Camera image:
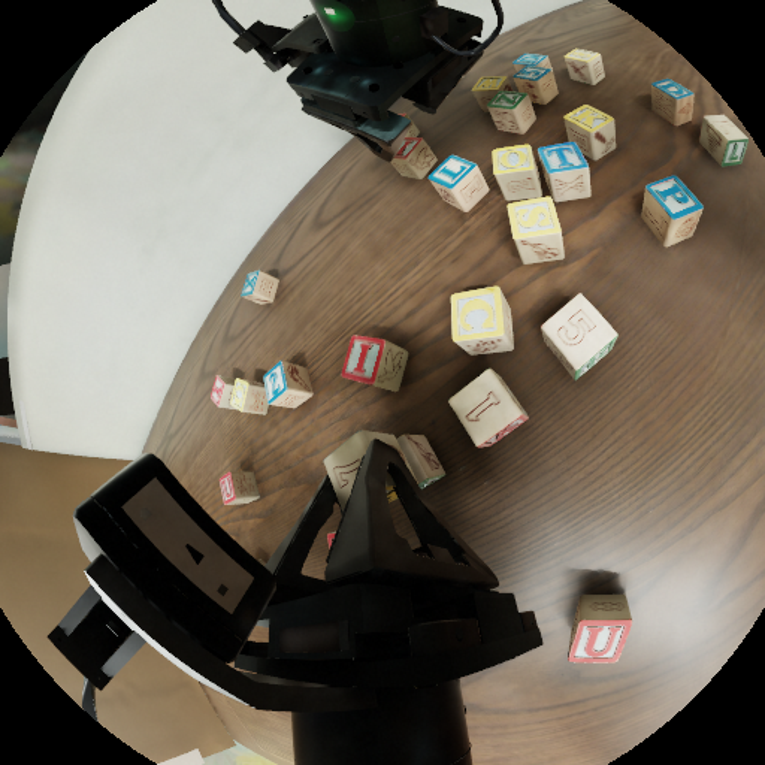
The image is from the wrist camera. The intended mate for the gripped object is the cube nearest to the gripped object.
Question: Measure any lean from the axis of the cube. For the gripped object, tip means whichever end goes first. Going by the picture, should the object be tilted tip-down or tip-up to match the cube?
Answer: tip-up
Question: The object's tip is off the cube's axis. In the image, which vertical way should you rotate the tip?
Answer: Up
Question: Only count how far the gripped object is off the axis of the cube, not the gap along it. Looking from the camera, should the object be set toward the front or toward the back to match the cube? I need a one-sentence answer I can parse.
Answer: It should be set toward the back.
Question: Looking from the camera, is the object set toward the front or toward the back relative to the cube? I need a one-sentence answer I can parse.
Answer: It is set toward the front.
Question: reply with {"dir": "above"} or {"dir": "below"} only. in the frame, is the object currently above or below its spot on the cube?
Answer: {"dir": "below"}
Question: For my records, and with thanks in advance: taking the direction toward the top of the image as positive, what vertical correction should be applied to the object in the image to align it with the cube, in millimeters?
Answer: +1.6 mm
